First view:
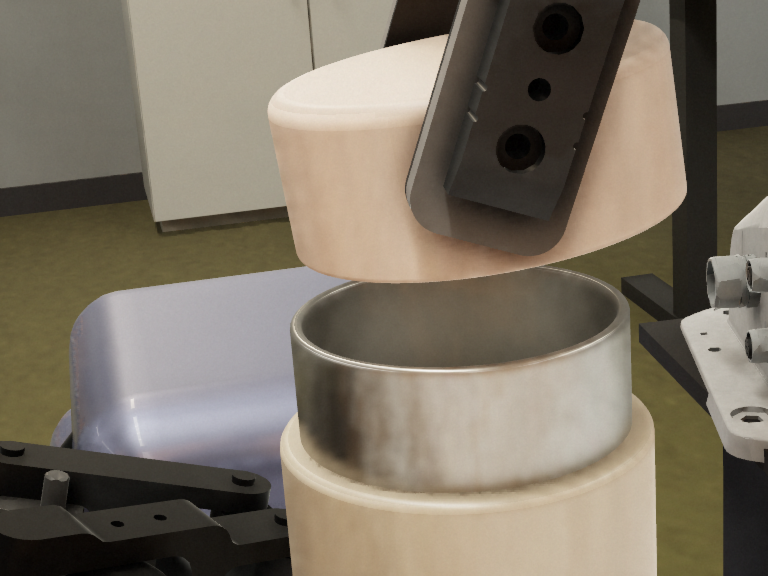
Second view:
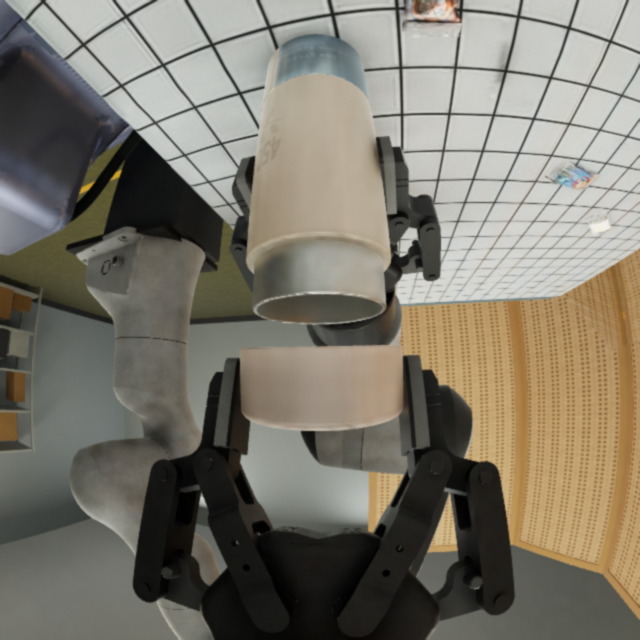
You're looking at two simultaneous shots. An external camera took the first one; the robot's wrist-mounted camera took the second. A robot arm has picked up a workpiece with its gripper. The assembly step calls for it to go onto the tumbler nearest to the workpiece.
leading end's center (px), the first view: (489, 216)
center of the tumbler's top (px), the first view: (458, 309)
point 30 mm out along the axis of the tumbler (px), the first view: (447, 132)
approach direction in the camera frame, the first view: [0.07, 0.95, 0.30]
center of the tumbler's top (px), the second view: (319, 312)
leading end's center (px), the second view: (321, 347)
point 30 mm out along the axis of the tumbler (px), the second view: (320, 383)
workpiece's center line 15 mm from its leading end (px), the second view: (321, 385)
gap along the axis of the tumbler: 15.6 mm
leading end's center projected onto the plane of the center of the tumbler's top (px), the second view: (320, 308)
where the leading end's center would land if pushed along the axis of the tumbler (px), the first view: (493, 307)
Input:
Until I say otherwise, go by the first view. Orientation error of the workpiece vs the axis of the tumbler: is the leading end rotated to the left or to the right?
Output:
right
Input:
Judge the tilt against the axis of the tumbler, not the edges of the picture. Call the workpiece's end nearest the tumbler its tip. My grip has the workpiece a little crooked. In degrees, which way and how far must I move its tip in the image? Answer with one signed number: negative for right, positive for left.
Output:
6°
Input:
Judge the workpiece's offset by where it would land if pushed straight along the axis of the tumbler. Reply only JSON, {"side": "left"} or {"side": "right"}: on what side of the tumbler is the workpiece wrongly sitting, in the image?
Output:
{"side": "right"}
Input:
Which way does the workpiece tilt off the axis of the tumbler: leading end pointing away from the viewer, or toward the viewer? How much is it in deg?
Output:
1° away
